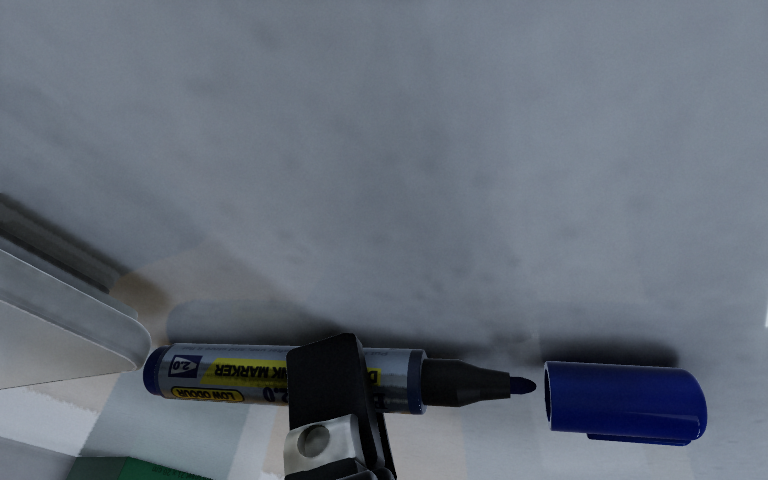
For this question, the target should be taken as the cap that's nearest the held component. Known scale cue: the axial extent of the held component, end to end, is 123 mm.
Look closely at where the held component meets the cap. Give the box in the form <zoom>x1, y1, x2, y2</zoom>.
<zoom>450, 310, 590, 450</zoom>
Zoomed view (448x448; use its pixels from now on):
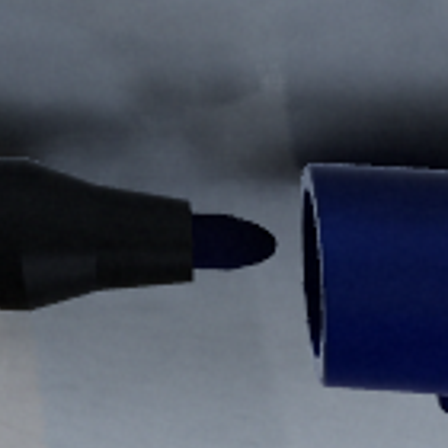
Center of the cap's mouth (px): (311, 271)
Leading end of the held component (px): (277, 244)
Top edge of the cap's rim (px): (306, 187)
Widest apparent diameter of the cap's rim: 171 px
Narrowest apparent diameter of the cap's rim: 17 px
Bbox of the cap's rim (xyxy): [302, 187, 322, 358]
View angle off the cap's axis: 84°
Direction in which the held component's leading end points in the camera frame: [0.97, -0.04, -0.25]
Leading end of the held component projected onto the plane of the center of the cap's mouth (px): (310, 246)
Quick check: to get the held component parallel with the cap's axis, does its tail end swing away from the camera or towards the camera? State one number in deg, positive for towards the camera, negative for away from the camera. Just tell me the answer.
1
